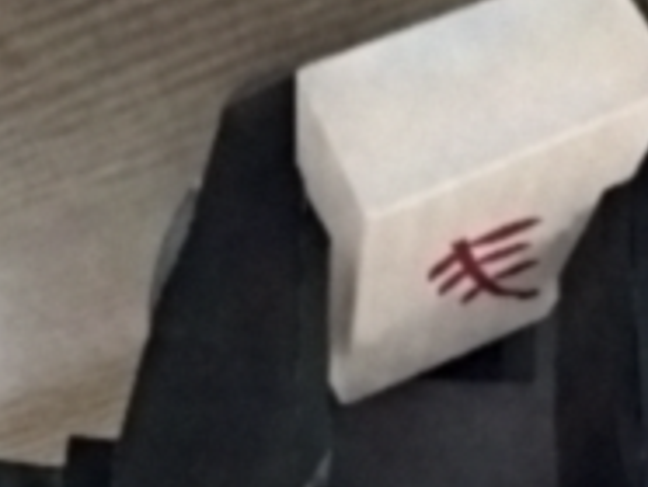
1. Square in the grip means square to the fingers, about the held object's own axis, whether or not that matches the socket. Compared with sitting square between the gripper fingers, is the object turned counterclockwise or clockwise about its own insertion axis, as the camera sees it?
Counterclockwise
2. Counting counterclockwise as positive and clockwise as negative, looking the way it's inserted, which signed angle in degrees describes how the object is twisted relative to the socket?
28°
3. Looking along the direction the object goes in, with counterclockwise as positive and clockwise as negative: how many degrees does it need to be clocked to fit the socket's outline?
-28°
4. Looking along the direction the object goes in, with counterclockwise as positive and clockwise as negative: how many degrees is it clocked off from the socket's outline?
28°
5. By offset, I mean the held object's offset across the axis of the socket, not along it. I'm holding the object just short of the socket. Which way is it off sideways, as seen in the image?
Right.
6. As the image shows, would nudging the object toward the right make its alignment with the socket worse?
Yes
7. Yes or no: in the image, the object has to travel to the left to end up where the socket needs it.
Yes
